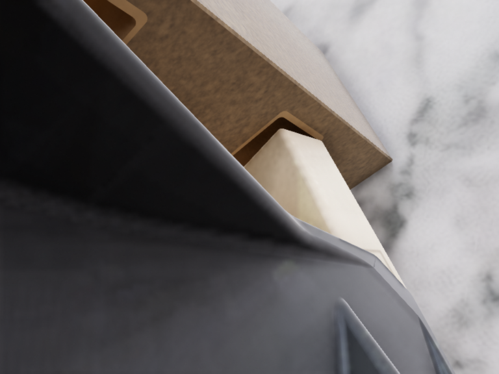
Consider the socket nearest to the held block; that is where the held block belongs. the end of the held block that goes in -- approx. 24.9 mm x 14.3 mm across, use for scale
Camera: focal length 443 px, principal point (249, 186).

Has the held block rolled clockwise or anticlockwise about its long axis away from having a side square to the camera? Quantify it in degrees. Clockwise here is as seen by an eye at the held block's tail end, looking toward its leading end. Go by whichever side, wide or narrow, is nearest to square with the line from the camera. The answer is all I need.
Anticlockwise, 35°

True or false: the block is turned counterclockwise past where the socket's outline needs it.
True

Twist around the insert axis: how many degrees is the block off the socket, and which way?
11°, counterclockwise

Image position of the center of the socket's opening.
(256, 163)

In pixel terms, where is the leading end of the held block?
(266, 168)

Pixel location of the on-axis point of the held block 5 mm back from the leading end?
(274, 185)

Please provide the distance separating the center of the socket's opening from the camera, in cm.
10.4 cm

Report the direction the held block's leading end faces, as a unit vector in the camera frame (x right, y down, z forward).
[-0.34, -0.79, 0.52]

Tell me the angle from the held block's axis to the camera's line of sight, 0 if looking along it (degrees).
57°

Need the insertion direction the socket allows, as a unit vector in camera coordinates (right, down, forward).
[-0.34, -0.79, 0.51]

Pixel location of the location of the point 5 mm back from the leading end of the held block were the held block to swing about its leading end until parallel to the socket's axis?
(274, 185)

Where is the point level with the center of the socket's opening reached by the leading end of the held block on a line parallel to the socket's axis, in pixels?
(263, 161)

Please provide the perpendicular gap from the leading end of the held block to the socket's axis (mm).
2 mm
